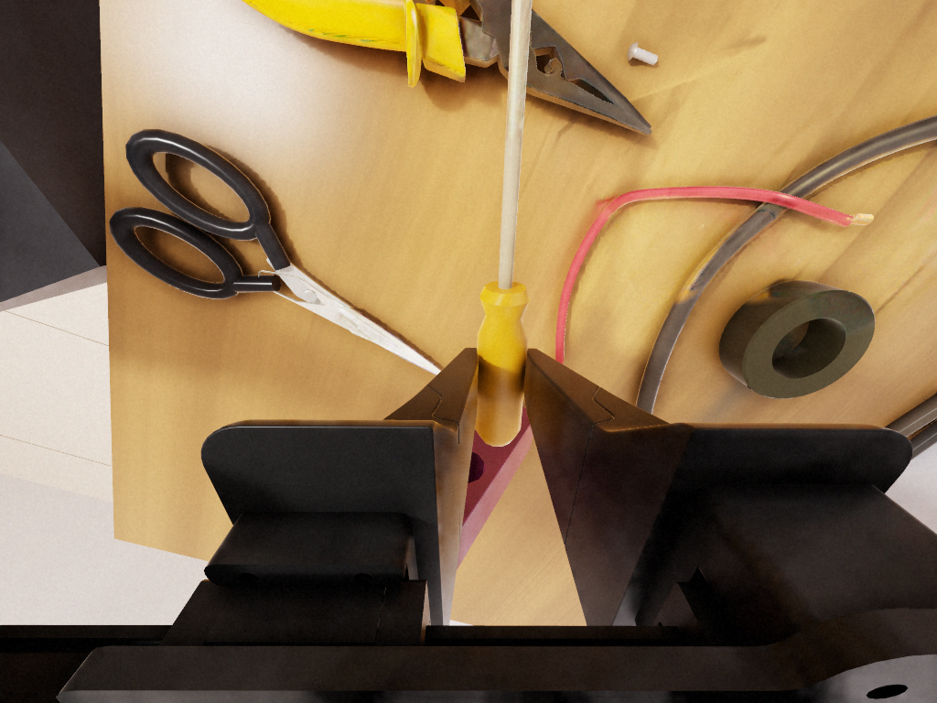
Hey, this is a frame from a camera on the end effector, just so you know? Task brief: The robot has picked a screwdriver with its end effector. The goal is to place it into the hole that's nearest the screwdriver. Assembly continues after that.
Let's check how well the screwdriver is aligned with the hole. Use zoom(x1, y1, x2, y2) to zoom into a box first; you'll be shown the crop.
zoom(350, 280, 640, 570)
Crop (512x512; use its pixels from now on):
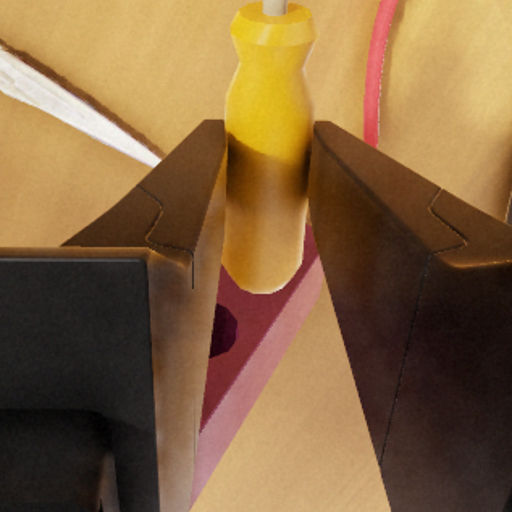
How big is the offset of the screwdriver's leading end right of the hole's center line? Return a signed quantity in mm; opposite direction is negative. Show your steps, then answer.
Leading end at [259, 276], hole at [199, 326]
Gap along the axis ≈ 23.0 mm
Pushed straight in, it lands at [246, 355]
Its miss has a component of 50.8 px right
Scale that way ≈ 4.28 px/mm
Offset = 50.8 / 4.28 = 11.9 mm
Answer: +11.9
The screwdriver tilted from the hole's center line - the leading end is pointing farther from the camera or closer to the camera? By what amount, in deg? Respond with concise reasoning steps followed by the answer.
Leading end at [259, 276]
50 mm back along its center line: [272, 57]
If it were straight, that would be at [295, 53]
The difference has a component of 5.8 px closer to the camera
At about 1.93 px/mm, that's 5.8 / 1.93 = 3.0 mm
Its rear end leans asin(3.0 / 50) = 3° that way, so its leading end points farther from the camera
Answer: Farther, 3 degrees
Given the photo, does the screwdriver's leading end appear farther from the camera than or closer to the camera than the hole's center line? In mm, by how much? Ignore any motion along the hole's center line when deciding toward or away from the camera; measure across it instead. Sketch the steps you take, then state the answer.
Leading end at [259, 276], hole at [199, 326]
Gap along the axis ≈ 23.0 mm
Pushed straight in, it lands at [246, 355]
Its miss has a component of 20.5 px closer to the camera
Scale that way ≈ 3.28 px/mm
Offset = 20.5 / 3.28 = 6.2 mm
Answer: Closer, 6.2 mm
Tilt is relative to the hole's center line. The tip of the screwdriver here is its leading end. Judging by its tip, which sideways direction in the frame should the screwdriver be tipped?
Left
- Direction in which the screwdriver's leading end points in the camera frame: [0.00, 0.87, 0.49]
